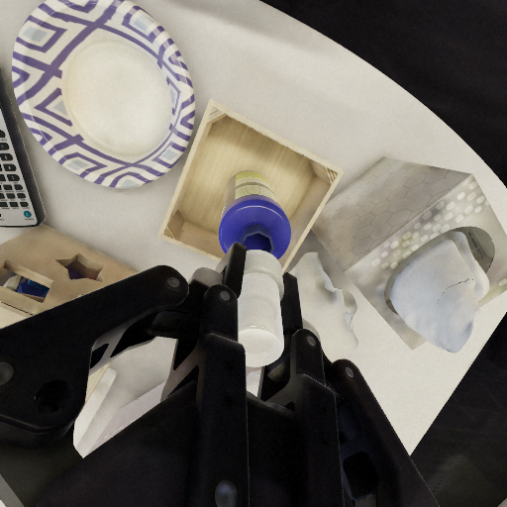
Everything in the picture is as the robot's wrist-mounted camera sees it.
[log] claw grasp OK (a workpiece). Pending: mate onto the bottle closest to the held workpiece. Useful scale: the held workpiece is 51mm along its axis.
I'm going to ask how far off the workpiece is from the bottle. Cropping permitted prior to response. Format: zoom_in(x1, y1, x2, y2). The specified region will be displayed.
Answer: zoom_in(100, 190, 320, 410)
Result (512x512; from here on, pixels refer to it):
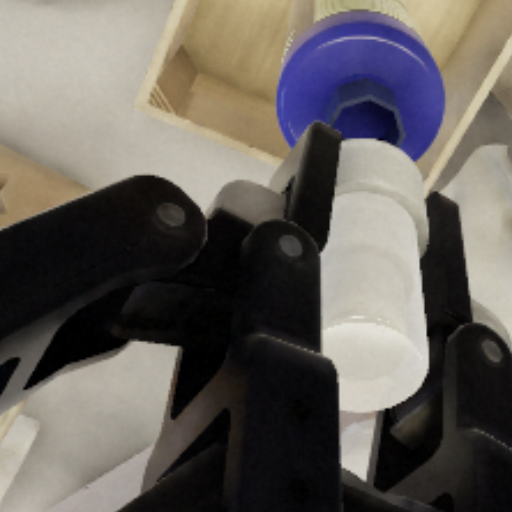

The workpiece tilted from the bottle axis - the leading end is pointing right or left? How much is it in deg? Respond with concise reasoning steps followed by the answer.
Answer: Leading end at [361, 192]
50 mm back along its center line: [360, 362]
If it were straight, that would be at [381, 343]
The difference has a component of 23.8 px left
At about 6.37 px/mm, that's 23.8 / 6.37 = 3.7 mm
Its back end leans asin(3.7 / 50) = 4° that way, so its leading end points right
Answer: right, 4 degrees

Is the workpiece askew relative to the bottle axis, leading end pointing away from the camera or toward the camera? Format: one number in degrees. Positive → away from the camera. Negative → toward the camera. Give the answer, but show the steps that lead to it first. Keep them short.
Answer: If it were straight, the workpiece would be seen about 28° from end-on
It's seen about 33° from end-on
Its back end leans 33 - 28 = 5° away from the camera, so its leading end points toward the camera
Answer: -5

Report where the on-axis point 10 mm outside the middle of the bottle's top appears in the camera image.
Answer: [368, 148]

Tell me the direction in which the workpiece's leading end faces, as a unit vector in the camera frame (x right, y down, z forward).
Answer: [0.01, -0.48, 0.88]

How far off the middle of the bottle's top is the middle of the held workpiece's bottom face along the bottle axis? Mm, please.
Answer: 33.9 mm

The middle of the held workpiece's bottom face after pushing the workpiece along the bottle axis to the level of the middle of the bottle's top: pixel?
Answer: [354, 133]
